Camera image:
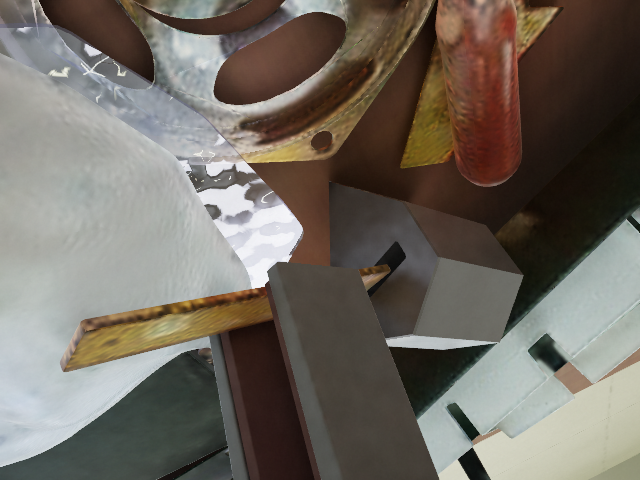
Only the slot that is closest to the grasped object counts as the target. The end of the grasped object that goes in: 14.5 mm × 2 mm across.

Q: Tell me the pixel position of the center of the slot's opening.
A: (379, 273)
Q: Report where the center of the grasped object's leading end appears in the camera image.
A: (372, 281)
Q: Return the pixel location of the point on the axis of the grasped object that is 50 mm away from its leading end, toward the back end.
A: (198, 320)
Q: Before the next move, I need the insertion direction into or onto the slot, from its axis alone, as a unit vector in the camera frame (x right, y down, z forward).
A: [0.77, 0.16, 0.62]
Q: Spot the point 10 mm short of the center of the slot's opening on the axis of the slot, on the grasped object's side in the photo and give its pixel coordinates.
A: (348, 268)
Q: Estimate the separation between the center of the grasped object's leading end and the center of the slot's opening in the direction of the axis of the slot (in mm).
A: 2 mm
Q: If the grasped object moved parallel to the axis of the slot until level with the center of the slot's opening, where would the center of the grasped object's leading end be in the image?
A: (377, 282)
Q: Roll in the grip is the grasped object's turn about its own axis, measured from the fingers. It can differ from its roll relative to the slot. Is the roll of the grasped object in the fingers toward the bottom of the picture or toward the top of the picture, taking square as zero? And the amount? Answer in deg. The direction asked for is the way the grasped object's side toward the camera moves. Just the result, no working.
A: Up, 2°
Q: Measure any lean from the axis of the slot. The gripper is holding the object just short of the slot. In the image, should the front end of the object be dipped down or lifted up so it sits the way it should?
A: down
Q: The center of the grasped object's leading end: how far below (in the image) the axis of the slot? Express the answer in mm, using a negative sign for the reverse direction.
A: 2
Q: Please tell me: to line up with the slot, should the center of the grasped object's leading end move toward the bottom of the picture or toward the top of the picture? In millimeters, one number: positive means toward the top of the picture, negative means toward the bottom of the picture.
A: 2
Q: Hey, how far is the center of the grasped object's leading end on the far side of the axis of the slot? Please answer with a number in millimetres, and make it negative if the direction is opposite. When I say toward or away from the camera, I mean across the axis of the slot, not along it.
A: 0
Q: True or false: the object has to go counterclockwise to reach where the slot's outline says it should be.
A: True.
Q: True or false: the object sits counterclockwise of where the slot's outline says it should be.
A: False.
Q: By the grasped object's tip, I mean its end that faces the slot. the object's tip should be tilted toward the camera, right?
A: yes
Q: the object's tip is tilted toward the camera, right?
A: no
